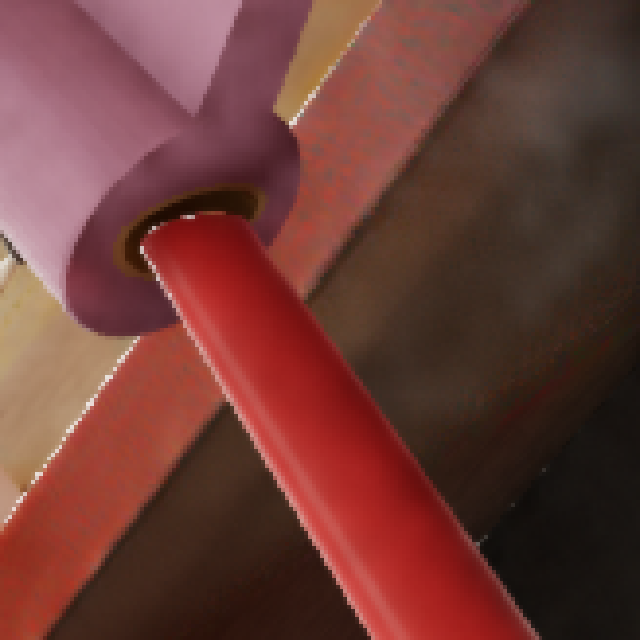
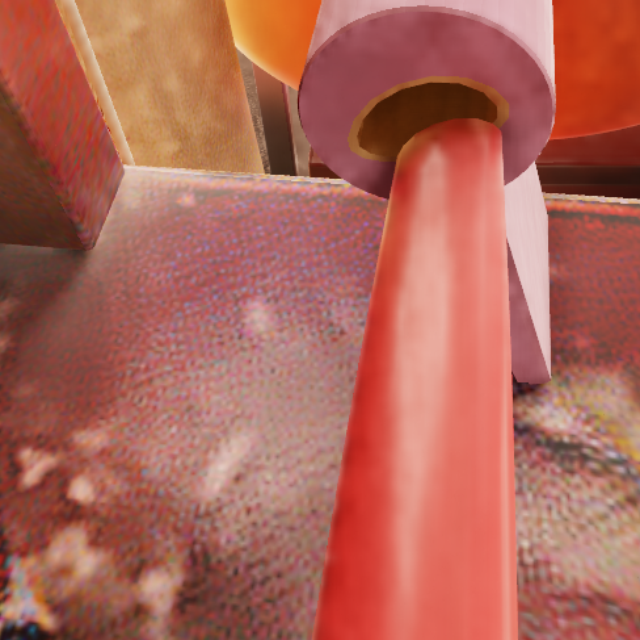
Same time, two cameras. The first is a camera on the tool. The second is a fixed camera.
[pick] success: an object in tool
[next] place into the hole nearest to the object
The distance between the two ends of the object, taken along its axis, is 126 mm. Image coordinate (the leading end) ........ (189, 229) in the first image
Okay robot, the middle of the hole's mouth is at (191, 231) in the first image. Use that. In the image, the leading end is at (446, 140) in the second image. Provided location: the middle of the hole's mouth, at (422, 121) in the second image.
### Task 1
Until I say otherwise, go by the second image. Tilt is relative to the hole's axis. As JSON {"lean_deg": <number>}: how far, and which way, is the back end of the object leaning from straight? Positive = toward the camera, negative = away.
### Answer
{"lean_deg": 9}
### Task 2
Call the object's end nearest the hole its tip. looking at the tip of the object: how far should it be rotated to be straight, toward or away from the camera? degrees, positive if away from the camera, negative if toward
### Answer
-9°
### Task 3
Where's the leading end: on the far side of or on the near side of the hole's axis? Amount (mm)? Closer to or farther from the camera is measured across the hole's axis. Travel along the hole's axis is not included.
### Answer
1.2 mm to the far side
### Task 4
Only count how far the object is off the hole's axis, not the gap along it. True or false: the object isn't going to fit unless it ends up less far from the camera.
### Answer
True
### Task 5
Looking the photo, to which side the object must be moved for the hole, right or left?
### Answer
Left
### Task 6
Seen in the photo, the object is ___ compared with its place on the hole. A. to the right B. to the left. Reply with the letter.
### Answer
A
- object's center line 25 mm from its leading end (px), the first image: (305, 404)
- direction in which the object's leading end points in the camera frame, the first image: [-0.55, -0.75, 0.38]
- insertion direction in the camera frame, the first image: [-0.65, -0.63, 0.42]
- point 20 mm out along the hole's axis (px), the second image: (408, 238)
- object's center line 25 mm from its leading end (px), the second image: (435, 273)
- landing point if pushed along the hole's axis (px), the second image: (447, 129)
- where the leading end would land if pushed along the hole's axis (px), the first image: (179, 219)
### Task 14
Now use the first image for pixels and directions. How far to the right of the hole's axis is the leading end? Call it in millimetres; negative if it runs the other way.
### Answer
-0.1
